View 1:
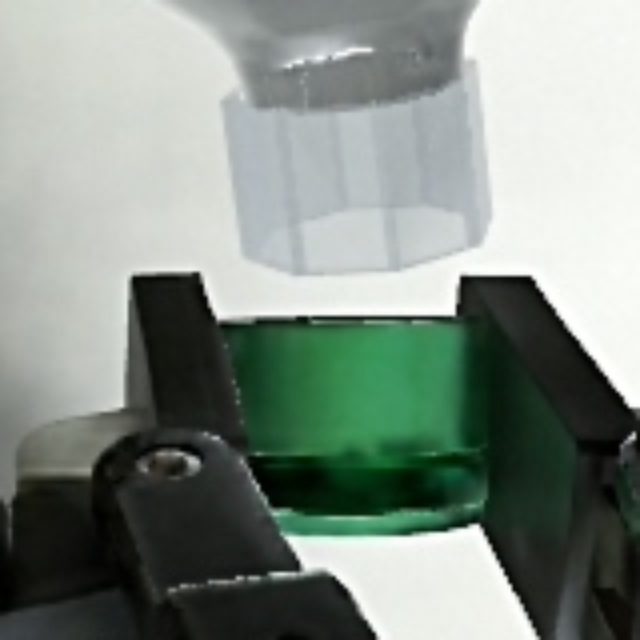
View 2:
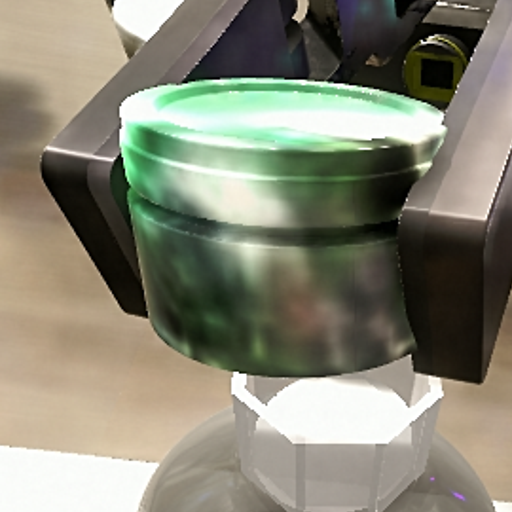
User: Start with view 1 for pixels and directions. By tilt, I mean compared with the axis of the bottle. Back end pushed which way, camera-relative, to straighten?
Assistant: Away from the camera.
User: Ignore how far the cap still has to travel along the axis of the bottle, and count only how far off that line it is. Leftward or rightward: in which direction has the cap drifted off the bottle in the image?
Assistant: Leftward
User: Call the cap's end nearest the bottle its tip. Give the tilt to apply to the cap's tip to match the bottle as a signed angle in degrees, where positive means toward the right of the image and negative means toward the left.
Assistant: -6°
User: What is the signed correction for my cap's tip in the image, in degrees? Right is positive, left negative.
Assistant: -6°
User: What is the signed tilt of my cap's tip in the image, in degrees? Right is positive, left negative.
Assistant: 6°
